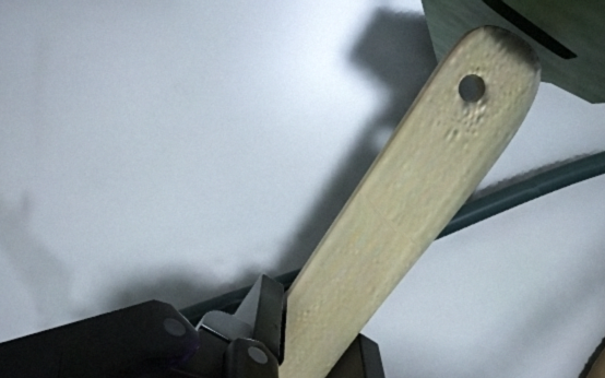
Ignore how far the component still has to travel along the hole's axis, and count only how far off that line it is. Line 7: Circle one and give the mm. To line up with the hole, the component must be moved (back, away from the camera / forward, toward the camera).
Forward, toward the camera, 4.4 mm
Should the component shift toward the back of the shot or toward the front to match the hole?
Toward the front
